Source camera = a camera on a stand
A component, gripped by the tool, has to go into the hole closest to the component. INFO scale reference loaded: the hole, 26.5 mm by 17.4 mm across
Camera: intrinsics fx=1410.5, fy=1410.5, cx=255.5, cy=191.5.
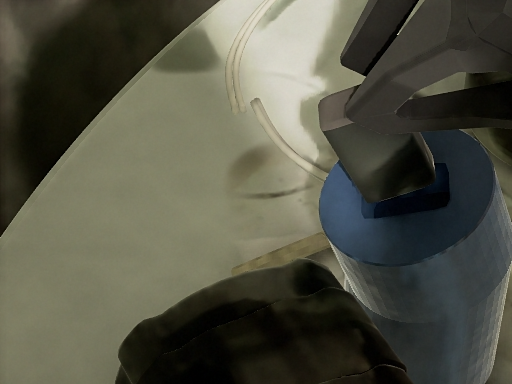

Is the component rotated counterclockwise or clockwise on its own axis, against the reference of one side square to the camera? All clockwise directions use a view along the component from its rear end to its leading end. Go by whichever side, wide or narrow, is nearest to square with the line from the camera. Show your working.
Across its leading end, its midline runs from (365, 191) to (435, 169)
Square to the camera, that would run from (367, 199) to (433, 161)
So it's rolled about 17° clockwise
Final answer: Clockwise
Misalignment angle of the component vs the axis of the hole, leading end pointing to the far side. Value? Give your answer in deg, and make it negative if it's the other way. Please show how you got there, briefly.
If it were straight, the component would be seen about 41° from end-on
It's seen about 43° from end-on
Its rear end leans 43 - 41 = 2° to the far side, so its leading end points to the near side
Final answer: -2
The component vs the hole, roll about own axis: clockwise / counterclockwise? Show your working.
Across its leading end, its midline runs from (365, 191) to (435, 169)
Matched to the hole, that would run from (364, 188) to (436, 172)
So it's rolled about 6° counterclockwise
Final answer: Counterclockwise
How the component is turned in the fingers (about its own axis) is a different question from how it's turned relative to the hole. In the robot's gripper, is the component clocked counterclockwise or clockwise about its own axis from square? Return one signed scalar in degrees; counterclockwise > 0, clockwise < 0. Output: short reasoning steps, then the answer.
Across its leading end, its midline runs from (365, 191) to (435, 169)
Square in the fingers, that would run from (365, 185) to (436, 174)
So it's rolled about 11° counterclockwise
Final answer: 11
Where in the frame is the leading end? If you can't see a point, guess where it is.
(400, 180)
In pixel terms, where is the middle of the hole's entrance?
(405, 190)
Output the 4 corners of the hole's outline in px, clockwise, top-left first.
(361, 174), (448, 160), (450, 207), (361, 220)
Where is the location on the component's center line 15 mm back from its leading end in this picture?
(381, 149)
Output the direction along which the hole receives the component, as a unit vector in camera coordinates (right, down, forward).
[0.32, 0.60, 0.73]
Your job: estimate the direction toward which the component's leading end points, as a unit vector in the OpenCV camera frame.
[0.42, 0.59, 0.69]
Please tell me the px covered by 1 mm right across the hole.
3.4
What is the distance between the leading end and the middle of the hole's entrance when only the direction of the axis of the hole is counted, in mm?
4.9 mm
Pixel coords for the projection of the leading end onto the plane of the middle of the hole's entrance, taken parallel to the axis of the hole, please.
(404, 190)
